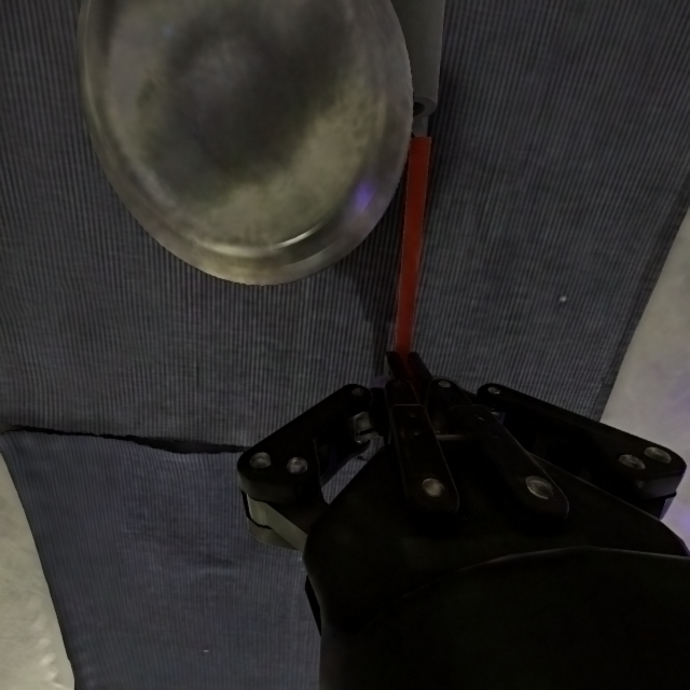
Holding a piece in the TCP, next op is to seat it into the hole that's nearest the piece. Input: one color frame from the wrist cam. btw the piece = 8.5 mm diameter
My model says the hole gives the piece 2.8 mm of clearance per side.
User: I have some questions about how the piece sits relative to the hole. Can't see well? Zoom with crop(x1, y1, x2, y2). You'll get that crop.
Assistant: crop(340, 50, 510, 220)
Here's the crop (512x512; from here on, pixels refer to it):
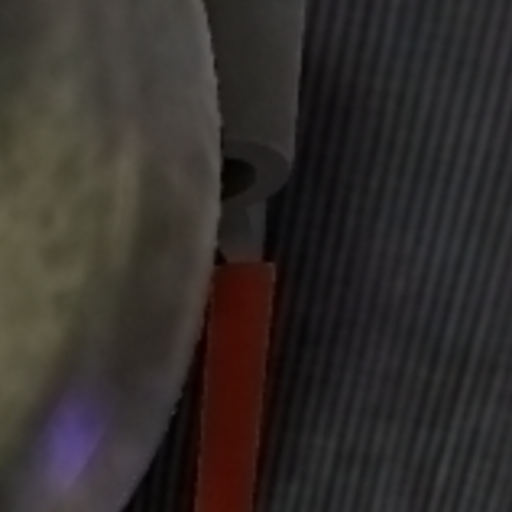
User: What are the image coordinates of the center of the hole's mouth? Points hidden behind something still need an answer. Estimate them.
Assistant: [205, 181]
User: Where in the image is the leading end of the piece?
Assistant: [243, 268]
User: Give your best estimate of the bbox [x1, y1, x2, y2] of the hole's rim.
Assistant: [154, 156, 257, 203]
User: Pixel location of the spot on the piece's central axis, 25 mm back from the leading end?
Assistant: [226, 465]
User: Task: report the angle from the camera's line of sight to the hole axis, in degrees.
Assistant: 69°
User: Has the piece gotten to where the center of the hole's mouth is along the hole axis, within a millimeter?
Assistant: no
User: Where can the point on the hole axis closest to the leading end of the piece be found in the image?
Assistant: [200, 276]
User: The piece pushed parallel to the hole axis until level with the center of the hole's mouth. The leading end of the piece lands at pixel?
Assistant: [250, 170]
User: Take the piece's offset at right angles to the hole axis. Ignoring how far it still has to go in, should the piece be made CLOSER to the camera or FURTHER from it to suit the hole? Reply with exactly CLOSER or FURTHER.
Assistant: FURTHER
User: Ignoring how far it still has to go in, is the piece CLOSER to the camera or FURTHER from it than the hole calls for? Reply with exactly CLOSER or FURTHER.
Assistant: CLOSER
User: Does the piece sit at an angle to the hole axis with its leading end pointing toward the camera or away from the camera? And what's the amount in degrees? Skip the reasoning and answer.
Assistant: toward, 6°
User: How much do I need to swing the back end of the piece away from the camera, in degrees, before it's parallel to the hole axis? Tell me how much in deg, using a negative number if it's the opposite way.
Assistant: -6
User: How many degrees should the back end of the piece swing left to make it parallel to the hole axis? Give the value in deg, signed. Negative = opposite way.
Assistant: -1
